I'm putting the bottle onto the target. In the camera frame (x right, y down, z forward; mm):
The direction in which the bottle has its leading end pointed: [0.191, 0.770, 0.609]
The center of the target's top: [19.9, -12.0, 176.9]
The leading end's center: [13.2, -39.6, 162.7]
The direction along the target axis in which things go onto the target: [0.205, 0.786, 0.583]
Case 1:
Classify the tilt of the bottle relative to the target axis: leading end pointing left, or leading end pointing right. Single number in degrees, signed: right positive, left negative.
-0.8

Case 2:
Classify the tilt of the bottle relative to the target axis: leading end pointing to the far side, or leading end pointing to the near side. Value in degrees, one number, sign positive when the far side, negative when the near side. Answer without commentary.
+1.7

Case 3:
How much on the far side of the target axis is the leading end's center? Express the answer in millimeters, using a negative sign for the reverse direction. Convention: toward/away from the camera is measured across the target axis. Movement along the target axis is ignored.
+5
